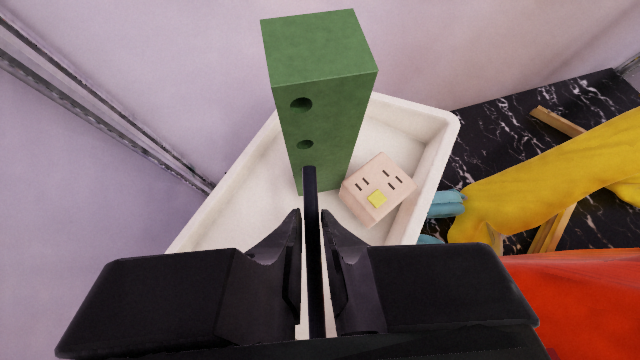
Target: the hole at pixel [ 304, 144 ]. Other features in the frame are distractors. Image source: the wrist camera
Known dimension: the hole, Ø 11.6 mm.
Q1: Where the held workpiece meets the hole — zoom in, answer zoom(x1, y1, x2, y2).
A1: zoom(250, 120, 350, 220)
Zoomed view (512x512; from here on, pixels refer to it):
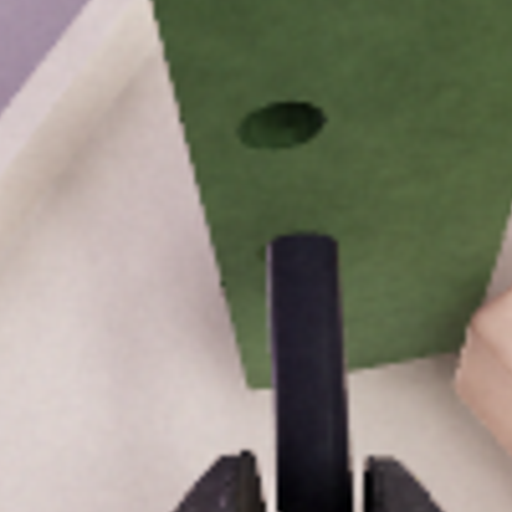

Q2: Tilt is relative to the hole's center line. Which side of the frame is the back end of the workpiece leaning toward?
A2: Left
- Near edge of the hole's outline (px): (276, 102)
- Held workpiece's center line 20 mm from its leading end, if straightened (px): (331, 380)
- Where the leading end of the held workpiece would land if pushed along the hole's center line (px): (289, 186)
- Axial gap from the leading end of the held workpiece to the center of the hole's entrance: 9 mm
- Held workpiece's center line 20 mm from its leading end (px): (309, 386)

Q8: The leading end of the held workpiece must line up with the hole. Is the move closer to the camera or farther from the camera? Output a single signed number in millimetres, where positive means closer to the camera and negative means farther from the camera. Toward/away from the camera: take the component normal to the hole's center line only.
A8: 16
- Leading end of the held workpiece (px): (302, 245)
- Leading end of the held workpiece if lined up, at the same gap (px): (295, 190)

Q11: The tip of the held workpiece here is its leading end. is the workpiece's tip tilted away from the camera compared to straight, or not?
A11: no

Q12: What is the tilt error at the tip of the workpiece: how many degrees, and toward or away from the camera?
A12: 4° toward the camera
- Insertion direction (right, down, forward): [-0.21, -0.91, 0.36]
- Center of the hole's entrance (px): (281, 126)
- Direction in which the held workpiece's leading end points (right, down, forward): [-0.06, -0.96, 0.29]
